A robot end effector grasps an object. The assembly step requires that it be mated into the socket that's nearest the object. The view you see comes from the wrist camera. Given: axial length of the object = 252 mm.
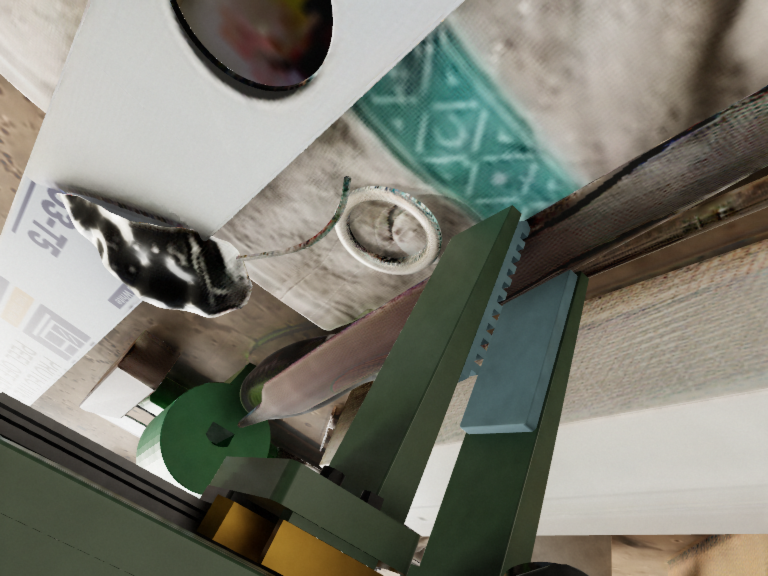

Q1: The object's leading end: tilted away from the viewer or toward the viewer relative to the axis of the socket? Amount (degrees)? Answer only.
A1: 2 degrees toward
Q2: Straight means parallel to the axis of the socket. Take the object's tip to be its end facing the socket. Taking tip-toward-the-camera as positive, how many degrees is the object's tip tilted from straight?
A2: 2 degrees
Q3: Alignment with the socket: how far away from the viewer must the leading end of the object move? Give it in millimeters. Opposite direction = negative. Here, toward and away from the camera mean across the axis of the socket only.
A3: -5
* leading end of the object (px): (240, 425)
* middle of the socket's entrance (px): (219, 436)
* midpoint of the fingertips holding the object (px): (516, 260)
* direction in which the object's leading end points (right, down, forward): [-0.60, 0.41, 0.68]
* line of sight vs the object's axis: 26 degrees
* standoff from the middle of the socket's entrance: 18 mm
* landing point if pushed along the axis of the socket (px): (227, 432)
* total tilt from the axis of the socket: 2 degrees
